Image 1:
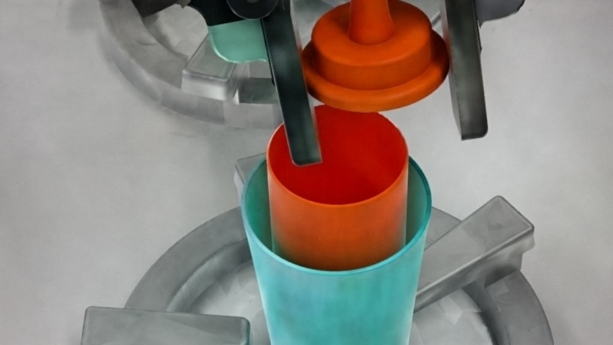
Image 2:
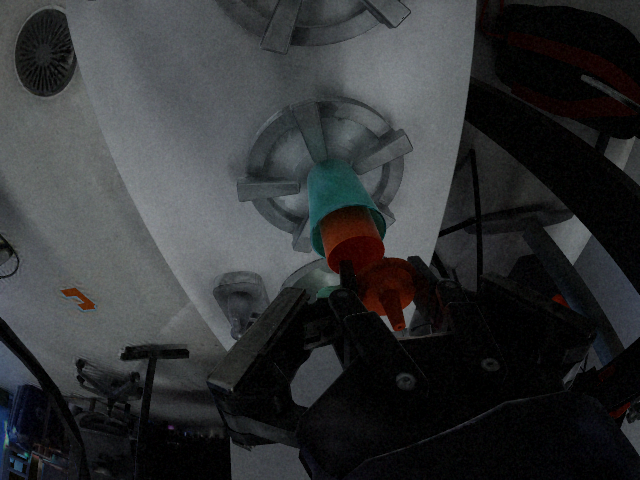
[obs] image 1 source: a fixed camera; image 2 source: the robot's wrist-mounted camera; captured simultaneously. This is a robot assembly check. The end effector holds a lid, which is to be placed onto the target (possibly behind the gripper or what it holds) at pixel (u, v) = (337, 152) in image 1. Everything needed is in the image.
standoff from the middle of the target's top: 24 mm

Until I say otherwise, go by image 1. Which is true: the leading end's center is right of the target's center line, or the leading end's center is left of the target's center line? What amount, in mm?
9 mm right

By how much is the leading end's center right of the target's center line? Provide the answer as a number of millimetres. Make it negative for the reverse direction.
9
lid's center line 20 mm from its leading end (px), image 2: (394, 311)
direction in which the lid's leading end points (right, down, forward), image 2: [-0.08, -0.57, 0.82]
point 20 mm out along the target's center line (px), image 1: (335, 95)

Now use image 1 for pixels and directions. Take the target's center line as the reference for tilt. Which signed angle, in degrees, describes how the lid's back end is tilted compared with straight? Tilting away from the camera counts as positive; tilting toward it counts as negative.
+9°
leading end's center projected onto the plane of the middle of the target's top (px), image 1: (374, 138)
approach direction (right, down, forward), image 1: [0.04, 0.67, 0.74]
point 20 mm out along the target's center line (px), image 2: (364, 283)

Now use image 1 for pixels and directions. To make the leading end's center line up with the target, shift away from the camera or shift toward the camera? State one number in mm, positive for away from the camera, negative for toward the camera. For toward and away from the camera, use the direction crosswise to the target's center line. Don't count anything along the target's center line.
-4

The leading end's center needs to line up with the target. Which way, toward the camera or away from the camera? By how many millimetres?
4 mm toward
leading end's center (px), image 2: (384, 283)
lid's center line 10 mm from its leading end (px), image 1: (371, 32)
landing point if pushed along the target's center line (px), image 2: (372, 250)
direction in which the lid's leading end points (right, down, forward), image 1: [0.10, 0.77, 0.63]
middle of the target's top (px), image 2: (356, 257)

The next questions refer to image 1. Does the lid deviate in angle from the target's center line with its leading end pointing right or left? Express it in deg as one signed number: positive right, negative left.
3

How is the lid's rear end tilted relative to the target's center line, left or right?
left
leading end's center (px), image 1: (374, 67)

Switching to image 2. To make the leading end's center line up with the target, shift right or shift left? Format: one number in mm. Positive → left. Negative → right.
10

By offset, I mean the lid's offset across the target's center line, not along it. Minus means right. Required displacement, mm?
10 mm
